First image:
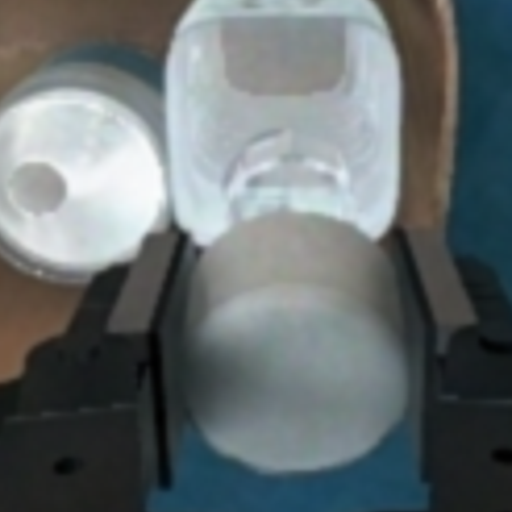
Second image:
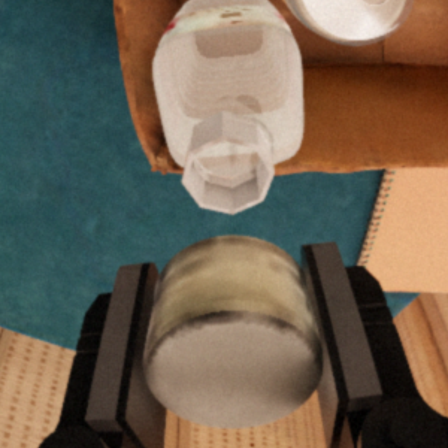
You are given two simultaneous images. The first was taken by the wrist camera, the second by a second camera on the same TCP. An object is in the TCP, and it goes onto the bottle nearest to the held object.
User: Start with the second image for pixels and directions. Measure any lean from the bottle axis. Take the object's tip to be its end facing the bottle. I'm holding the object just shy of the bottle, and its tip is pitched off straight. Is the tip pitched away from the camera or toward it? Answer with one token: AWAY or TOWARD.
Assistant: AWAY
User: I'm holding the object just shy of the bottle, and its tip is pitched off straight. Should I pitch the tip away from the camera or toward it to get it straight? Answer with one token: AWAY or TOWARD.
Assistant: TOWARD
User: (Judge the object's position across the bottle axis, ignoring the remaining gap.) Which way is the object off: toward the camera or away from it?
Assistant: Away from the camera, 2.4 mm.
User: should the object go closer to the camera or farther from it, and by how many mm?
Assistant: closer to the camera, 2.4 mm
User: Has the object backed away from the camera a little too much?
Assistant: Yes
